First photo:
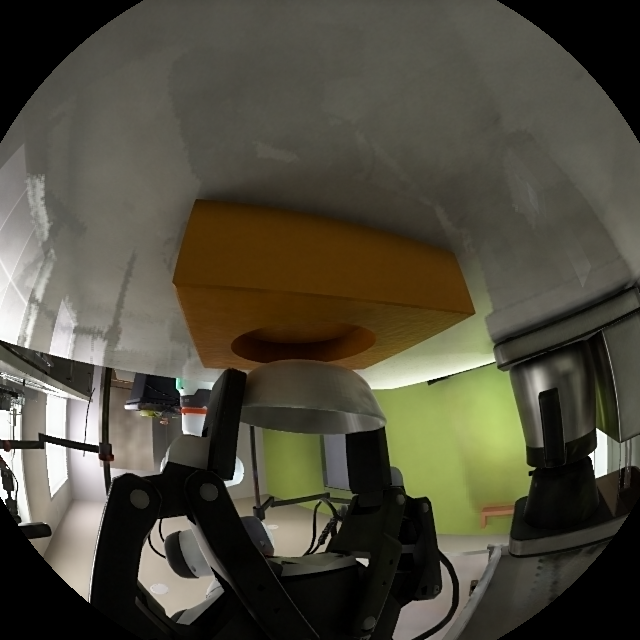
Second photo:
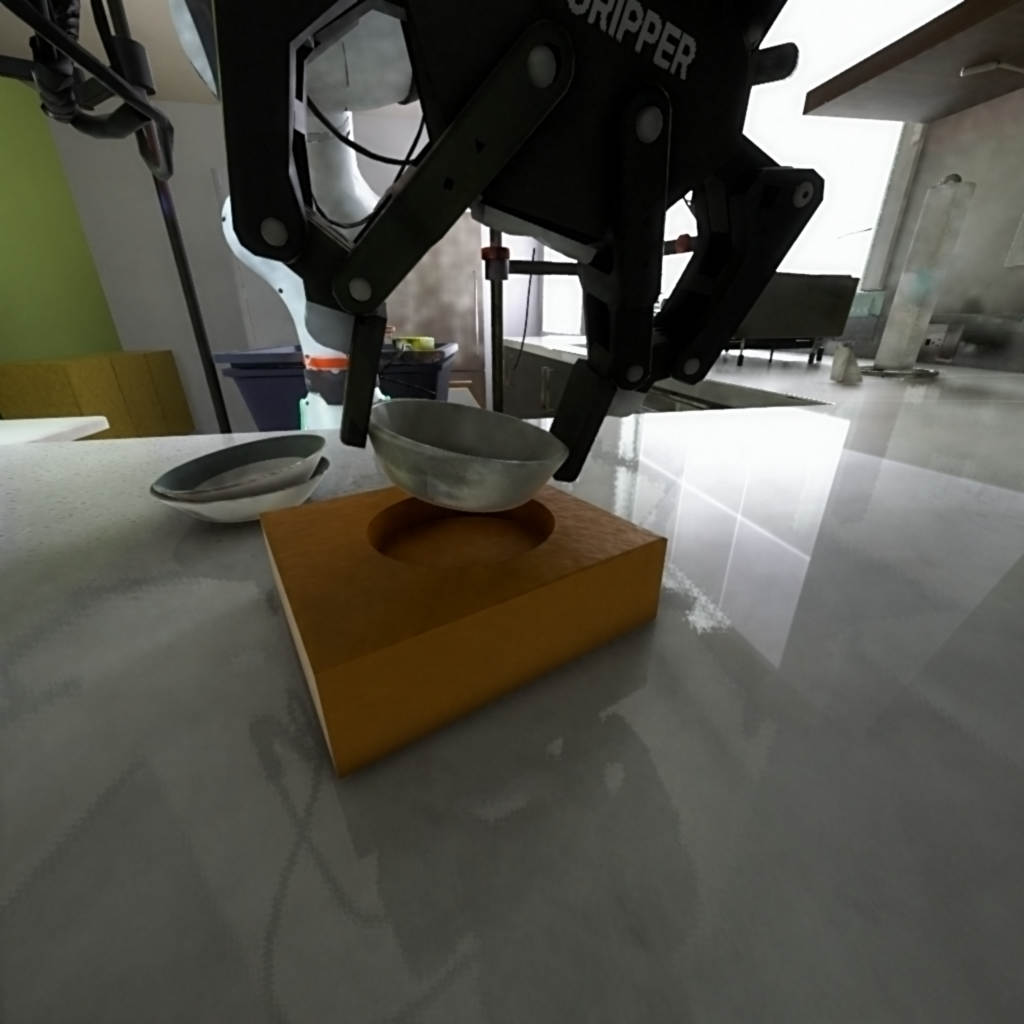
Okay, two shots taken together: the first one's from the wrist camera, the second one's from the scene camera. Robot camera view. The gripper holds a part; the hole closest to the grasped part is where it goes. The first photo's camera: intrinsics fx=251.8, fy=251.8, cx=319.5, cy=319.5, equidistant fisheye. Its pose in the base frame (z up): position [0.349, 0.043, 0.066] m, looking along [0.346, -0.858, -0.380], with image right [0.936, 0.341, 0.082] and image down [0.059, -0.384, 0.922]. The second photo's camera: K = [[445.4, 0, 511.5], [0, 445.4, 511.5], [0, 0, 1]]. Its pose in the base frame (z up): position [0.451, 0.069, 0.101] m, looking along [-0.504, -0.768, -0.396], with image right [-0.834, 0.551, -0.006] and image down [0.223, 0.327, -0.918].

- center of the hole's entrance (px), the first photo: (304, 348)
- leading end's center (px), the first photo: (308, 376)
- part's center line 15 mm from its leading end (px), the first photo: (305, 408)
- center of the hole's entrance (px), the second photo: (462, 520)
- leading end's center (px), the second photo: (458, 487)
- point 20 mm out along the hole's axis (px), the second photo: (459, 468)
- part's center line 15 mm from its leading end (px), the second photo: (465, 446)
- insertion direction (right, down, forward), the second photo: [0.01, 0.92, 0.40]
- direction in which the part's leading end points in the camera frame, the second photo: [-0.22, 0.89, 0.39]
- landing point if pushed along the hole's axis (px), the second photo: (460, 521)
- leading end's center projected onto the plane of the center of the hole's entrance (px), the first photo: (306, 348)
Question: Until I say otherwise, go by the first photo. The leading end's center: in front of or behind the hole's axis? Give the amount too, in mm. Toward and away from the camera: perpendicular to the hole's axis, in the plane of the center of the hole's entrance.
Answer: 0.3 mm behind
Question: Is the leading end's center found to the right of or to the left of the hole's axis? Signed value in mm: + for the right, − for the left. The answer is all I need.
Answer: 0.9
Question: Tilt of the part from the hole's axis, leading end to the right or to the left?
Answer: right
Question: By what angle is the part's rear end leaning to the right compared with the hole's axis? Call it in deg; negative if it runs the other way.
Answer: -7.8
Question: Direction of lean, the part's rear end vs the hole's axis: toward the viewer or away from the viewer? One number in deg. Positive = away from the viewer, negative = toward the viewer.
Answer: -10.5
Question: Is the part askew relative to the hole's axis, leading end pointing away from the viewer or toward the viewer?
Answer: away
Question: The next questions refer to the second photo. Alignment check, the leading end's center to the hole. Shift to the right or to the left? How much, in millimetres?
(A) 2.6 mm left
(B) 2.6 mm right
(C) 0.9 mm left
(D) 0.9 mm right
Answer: D
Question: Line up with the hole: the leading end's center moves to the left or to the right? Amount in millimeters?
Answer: 0.9 mm right
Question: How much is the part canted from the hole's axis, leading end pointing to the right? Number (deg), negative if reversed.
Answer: -12.9
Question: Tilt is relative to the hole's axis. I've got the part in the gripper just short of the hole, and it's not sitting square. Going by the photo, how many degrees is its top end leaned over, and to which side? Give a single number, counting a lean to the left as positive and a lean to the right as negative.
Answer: -12.9°
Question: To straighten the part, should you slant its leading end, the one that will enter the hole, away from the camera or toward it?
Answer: toward
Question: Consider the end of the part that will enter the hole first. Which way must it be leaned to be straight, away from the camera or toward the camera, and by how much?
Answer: Toward the camera, 2.1°
